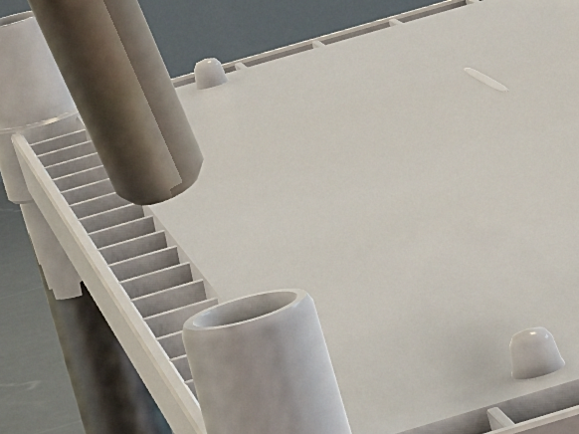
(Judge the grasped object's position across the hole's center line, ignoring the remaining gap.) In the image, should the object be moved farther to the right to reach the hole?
Yes
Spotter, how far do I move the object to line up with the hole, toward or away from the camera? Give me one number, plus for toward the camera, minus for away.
+5 mm
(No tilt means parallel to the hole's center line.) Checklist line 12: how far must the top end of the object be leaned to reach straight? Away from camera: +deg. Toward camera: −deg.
11°
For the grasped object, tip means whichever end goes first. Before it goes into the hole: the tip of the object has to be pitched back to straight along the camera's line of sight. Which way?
Toward the lens
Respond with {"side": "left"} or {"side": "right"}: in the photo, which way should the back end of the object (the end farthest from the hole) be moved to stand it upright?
{"side": "right"}
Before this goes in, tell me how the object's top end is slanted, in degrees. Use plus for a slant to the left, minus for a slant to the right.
+7°
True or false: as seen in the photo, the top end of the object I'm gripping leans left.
True
